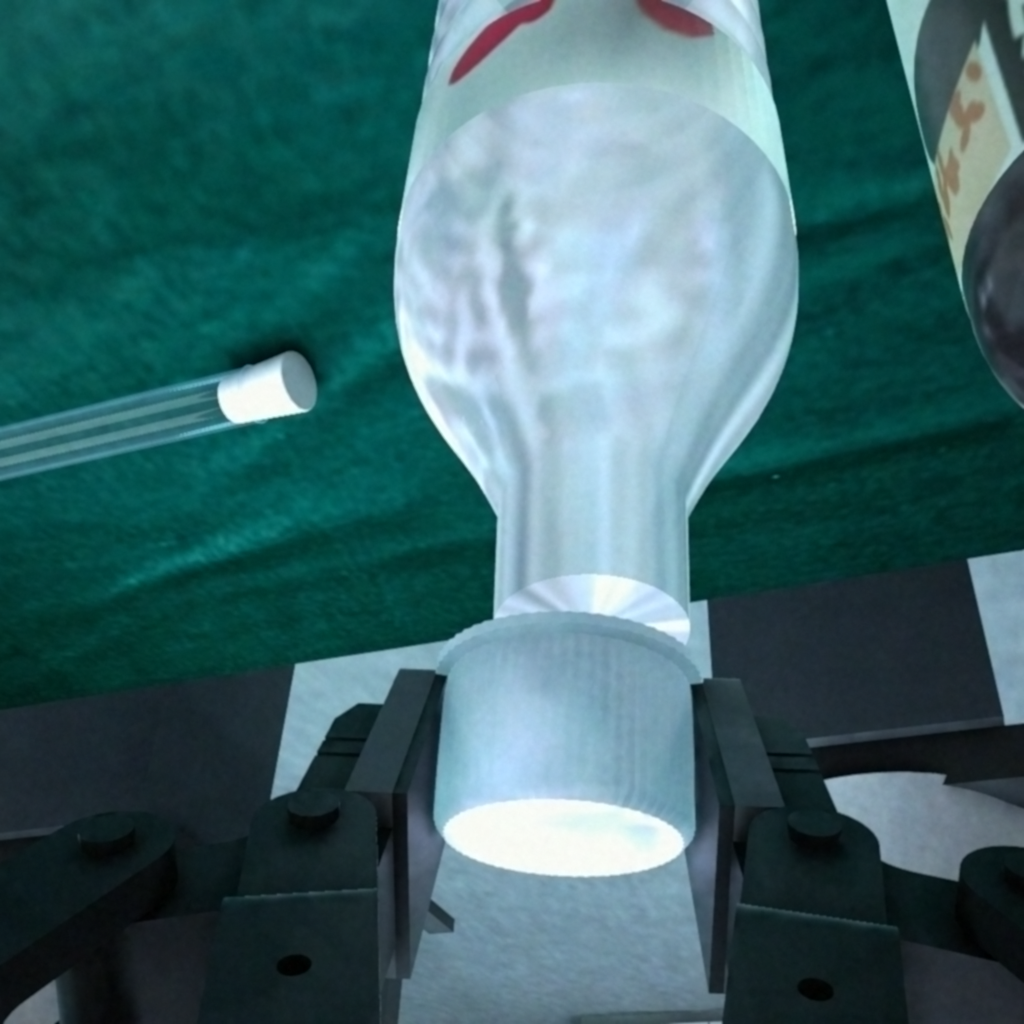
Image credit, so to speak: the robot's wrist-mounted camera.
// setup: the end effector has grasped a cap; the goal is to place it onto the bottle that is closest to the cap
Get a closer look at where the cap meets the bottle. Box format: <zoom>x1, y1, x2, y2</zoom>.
<zoom>320, 460, 770, 910</zoom>
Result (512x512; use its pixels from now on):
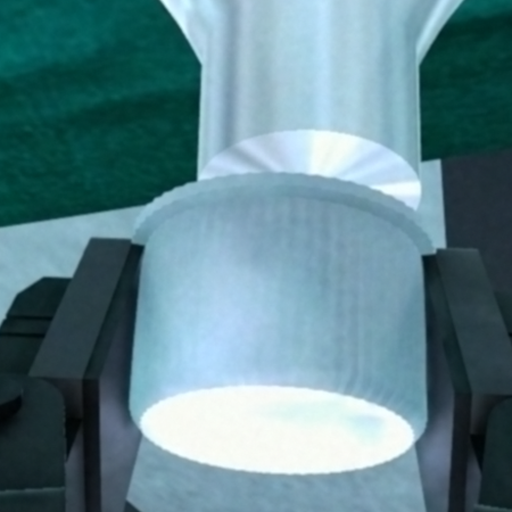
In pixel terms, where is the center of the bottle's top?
(308, 195)
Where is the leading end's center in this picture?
(282, 244)
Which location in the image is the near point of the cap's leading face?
(282, 171)
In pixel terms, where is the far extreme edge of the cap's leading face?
(283, 304)
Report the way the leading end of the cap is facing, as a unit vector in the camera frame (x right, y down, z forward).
[0.06, -0.83, 0.55]
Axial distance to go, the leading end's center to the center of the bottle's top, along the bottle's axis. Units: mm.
5.7 mm
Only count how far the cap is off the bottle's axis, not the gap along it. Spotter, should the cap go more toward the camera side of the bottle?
Yes
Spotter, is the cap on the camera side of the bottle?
No
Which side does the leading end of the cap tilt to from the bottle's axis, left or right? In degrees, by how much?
Right, 1 degree
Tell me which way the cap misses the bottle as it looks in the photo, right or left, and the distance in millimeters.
Left, 2.9 millimeters
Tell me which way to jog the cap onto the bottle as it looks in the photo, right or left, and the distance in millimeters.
Right, 2.9 millimeters
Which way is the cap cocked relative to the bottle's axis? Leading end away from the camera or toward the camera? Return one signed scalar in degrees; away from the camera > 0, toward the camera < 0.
-4
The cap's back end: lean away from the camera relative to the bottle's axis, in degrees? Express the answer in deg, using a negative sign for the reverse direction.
4
